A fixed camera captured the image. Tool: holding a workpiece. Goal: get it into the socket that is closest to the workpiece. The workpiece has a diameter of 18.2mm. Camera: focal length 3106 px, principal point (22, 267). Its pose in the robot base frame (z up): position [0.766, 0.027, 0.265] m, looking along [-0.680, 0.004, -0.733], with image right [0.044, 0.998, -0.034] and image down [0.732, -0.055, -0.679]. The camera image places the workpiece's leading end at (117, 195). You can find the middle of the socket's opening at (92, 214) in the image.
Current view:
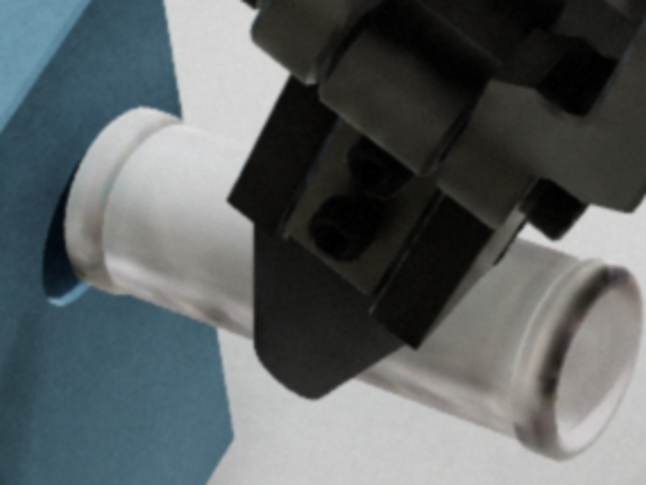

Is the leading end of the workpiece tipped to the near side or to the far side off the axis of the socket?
far side
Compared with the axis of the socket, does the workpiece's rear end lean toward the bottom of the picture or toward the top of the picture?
up
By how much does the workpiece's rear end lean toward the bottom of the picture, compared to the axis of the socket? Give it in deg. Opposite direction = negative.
-2
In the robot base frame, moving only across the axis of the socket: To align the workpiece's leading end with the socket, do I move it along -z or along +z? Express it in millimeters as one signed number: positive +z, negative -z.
-4
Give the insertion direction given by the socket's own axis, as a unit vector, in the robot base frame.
[-0.56, -0.83, 0.00]
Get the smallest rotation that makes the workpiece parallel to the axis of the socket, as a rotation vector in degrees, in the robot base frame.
[-8, 5, 5]
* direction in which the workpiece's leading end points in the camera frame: [-0.79, -0.30, 0.54]
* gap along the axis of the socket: 3 mm
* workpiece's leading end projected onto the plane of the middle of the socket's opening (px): (91, 185)
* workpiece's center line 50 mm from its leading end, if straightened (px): (587, 387)
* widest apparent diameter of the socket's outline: 194 px
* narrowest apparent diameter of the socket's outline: 70 px
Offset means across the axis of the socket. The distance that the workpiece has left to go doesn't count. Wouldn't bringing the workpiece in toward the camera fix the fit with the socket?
No
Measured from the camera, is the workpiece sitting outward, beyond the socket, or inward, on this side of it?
Inward
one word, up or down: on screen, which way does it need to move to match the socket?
down
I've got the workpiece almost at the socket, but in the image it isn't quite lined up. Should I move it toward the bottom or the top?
bottom
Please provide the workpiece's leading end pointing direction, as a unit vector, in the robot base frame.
[-0.62, -0.77, -0.16]
